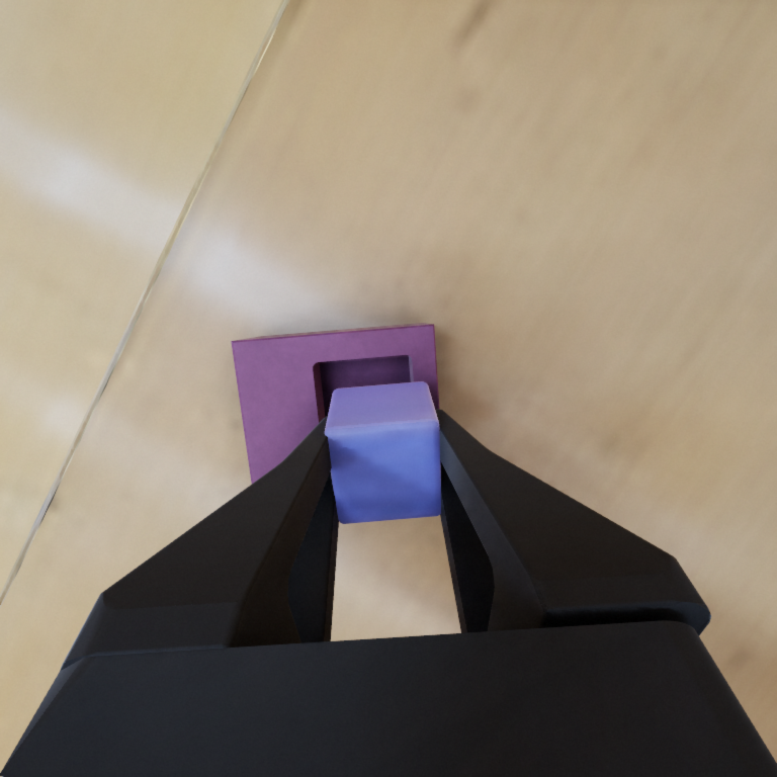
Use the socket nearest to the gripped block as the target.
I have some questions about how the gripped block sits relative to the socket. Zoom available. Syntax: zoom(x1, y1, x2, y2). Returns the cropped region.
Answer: zoom(250, 300, 510, 560)
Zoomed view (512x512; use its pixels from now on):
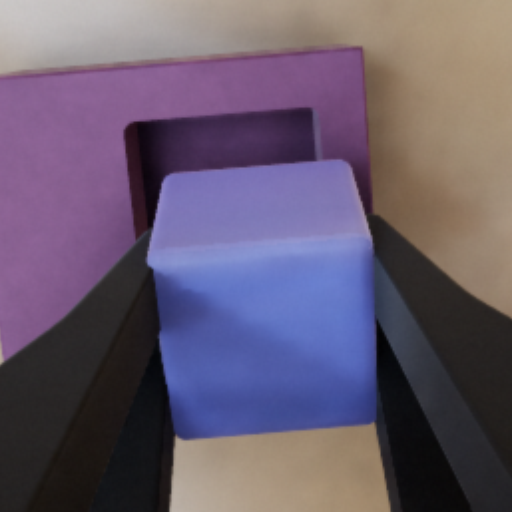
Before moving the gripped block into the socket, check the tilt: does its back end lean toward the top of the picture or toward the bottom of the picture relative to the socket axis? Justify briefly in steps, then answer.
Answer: Leading end at (263, 249)
20 mm back along its center line: (267, 321)
If it were straight, that would be at (266, 287)
The difference has a component of 35.7 px toward the bottom of the picture
At about 7.04 px/mm, that's 35.7 / 7.04 = 5.1 mm
Its back end leans asin(5.1 / 20) = 15° that way, so its leading end points toward the top of the picture
Answer: down
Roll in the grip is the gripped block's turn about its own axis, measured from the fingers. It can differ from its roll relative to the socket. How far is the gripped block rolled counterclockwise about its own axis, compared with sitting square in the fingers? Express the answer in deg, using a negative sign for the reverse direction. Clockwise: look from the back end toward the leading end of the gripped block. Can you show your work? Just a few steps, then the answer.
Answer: Across its leading end, its midline runs from (174, 256) to (352, 241)
Square in the fingers, that would run from (174, 254) to (352, 243)
So it's rolled about 1° counterclockwise
Answer: 1
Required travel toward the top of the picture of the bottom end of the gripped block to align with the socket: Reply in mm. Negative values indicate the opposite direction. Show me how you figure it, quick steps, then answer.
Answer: Leading end at (263, 249), socket at (229, 215)
Gap along the axis ≈ 6.1 mm
Pushed straight in, it lands at (263, 239)
Its miss has a component of 24.7 px toward the bottom of the picture
Scale that way ≈ 5.88 px/mm
Offset = 24.7 / 5.88 = 4.2 mm
Answer: 4.2
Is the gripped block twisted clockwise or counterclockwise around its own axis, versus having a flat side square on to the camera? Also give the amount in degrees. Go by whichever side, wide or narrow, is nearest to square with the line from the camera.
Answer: 2° counterclockwise
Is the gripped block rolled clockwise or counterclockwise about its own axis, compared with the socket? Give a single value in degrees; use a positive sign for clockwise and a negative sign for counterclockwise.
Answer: 0
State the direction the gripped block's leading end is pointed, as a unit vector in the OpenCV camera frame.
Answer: [-0.03, -0.41, 0.91]
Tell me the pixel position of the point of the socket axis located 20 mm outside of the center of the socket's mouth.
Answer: (226, 246)
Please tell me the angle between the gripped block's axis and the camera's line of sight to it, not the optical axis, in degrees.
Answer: 30
